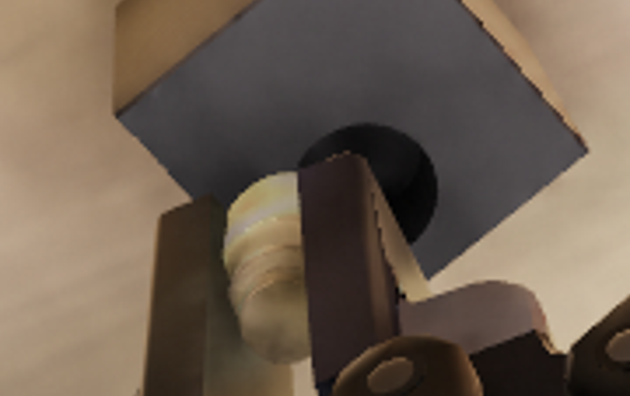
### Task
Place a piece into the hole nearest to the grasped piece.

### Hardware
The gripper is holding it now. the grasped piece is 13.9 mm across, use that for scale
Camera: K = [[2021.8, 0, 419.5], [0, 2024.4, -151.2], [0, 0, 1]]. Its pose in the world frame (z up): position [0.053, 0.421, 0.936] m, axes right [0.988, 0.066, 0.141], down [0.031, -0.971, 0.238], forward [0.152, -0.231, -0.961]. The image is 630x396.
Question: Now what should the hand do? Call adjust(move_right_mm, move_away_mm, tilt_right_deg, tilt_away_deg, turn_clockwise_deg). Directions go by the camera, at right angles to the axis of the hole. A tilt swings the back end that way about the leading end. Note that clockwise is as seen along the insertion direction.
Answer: adjust(8.1, 2.5, 6, 2, 0)

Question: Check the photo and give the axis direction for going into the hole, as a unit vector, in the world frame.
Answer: [0.00, 0.00, -1.00]

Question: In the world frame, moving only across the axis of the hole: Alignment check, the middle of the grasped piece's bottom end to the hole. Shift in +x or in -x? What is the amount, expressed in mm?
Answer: 8.5 mm +x

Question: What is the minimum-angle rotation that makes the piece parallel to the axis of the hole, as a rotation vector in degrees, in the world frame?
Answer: [1, 6, 0]

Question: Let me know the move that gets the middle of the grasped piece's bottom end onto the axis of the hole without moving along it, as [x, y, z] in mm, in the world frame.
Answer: [8.5, -0.2, 0.0]
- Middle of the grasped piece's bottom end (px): [292, 231]
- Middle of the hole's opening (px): [363, 194]
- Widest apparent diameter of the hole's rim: 150 px
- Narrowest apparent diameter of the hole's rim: 137 px
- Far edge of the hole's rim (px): [379, 261]
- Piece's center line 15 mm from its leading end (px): [287, 296]
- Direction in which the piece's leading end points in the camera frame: [-0.03, -0.22, 0.97]
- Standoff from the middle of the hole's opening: 9.9 mm
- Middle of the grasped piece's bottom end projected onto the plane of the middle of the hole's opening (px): [284, 192]
